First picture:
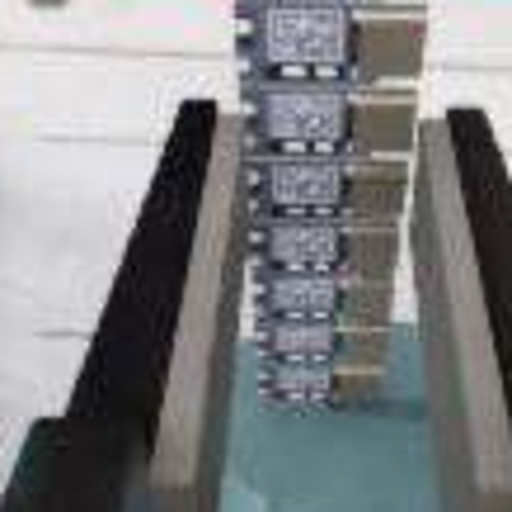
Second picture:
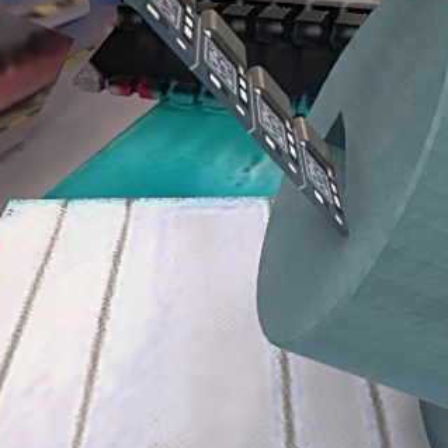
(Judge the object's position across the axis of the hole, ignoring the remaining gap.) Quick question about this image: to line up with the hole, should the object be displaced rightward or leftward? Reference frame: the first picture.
It should be displaced rightward.

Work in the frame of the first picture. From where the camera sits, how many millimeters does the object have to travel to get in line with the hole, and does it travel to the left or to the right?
13.0 mm, to the right

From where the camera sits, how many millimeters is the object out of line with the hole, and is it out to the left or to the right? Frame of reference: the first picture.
13.0 mm, to the left

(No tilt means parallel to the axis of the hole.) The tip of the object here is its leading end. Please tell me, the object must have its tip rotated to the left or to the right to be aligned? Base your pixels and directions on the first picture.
To the left.

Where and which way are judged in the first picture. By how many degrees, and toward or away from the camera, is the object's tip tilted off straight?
28 degrees, away from the camera.

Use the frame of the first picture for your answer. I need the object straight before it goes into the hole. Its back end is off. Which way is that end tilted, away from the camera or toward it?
Toward the camera.

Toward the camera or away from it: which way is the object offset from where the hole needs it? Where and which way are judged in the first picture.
Toward
